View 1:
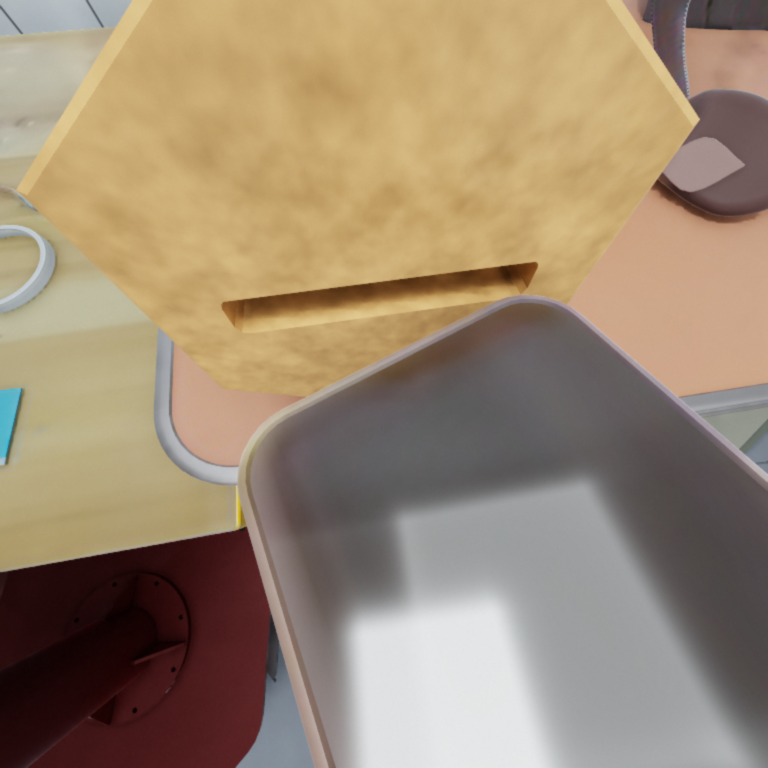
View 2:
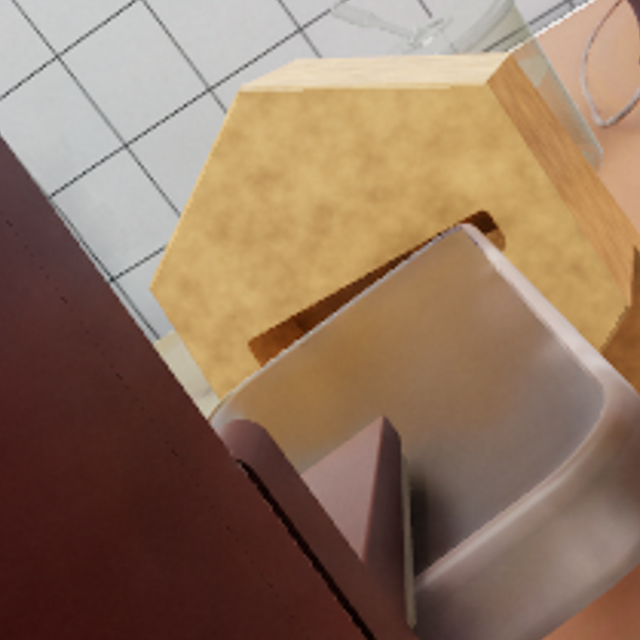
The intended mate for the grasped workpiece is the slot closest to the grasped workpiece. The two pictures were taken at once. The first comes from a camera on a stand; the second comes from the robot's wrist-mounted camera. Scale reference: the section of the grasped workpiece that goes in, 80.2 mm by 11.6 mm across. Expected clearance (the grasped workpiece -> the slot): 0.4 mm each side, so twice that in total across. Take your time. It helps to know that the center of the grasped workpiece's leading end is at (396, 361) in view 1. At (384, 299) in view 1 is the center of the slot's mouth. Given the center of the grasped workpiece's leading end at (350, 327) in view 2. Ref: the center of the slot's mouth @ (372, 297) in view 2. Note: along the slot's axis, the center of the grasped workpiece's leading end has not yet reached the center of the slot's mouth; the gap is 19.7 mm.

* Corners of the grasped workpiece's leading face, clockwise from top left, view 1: (253, 418), (516, 287), (504, 317), (275, 435)
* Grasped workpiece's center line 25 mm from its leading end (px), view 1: (458, 453)
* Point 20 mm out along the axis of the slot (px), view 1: (398, 362)
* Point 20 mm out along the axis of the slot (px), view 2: (351, 326)
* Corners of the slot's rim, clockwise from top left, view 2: (245, 342), (485, 207), (511, 247), (268, 379)
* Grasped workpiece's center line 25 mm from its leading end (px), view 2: (350, 351)
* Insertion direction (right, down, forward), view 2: [0.28, -0.16, 0.95]
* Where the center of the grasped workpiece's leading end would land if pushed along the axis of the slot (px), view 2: (370, 298)
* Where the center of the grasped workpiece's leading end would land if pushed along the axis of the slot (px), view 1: (383, 299)

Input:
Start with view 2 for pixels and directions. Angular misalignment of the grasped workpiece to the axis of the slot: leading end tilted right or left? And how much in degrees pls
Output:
Left, 15.1°

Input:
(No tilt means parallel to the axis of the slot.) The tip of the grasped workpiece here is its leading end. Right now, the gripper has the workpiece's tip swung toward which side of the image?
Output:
Left

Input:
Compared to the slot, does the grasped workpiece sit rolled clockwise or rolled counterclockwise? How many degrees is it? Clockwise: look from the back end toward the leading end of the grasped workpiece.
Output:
Counterclockwise, 4.1°

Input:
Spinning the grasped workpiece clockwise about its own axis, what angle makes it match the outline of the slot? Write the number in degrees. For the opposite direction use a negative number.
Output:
4.1

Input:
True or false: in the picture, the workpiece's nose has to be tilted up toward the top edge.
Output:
True

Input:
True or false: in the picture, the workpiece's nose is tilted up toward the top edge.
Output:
False
